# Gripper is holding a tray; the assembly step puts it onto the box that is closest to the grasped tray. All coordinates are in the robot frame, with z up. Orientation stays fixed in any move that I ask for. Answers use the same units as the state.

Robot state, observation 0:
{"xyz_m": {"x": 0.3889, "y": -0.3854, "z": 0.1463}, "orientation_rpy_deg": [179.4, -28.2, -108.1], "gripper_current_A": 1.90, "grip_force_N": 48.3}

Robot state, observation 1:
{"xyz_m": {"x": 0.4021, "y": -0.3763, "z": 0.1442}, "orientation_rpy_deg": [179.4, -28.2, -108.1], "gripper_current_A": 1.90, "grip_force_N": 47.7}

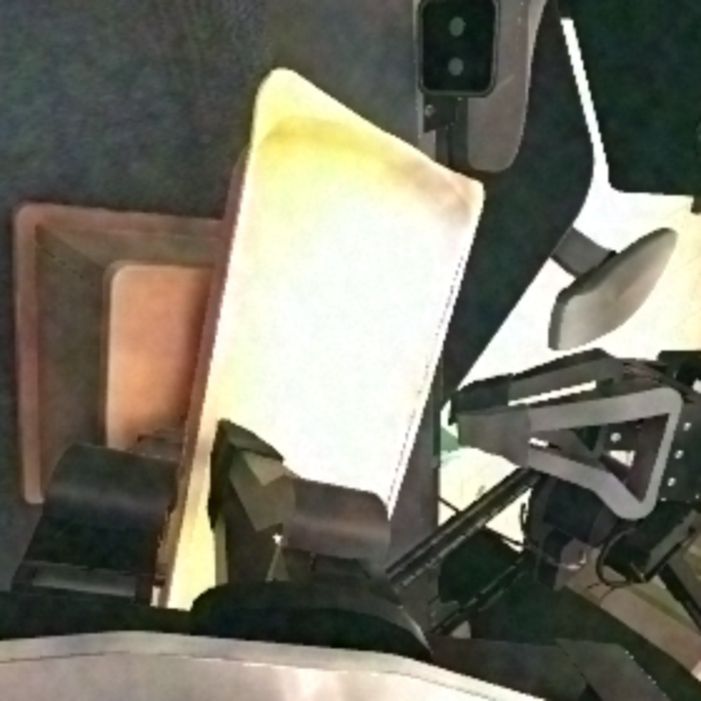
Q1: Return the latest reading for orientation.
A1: [179.4, -28.2, -108.1]
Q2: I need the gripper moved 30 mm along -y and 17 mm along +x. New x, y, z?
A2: {"x": 0.4191, "y": -0.4063, "z": 0.1442}
